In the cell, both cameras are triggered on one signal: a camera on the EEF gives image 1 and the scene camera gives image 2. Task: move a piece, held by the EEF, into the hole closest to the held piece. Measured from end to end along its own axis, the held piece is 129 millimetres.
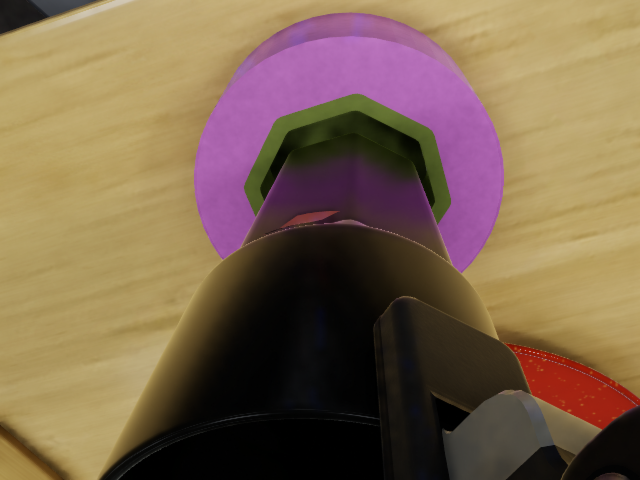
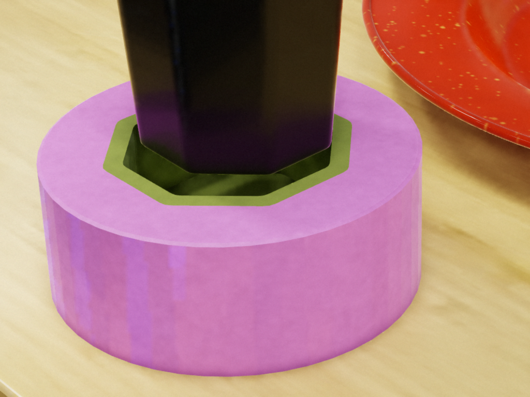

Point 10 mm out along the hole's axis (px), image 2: (227, 111)
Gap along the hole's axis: 4.6 mm
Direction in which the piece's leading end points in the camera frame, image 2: [0.03, 0.85, 0.53]
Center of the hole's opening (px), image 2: (229, 144)
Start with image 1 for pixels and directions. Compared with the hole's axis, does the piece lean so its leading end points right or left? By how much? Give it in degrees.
Right, 2 deg
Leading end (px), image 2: (238, 127)
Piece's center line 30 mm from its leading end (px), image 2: (234, 26)
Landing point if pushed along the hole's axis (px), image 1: (346, 202)
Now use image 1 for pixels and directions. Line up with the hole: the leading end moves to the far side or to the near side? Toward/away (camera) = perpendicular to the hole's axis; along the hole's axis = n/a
Near side
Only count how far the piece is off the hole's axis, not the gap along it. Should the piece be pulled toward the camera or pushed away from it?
pulled
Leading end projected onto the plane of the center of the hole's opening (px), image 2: (239, 143)
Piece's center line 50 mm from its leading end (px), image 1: (340, 295)
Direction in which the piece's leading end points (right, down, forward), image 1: [0.07, -0.49, 0.87]
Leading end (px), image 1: (346, 209)
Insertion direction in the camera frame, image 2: [0.04, 0.87, 0.50]
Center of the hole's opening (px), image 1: (347, 195)
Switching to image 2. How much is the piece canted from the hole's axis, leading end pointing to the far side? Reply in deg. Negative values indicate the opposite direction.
2
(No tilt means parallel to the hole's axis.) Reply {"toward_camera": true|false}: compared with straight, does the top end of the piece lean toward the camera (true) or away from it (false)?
{"toward_camera": true}
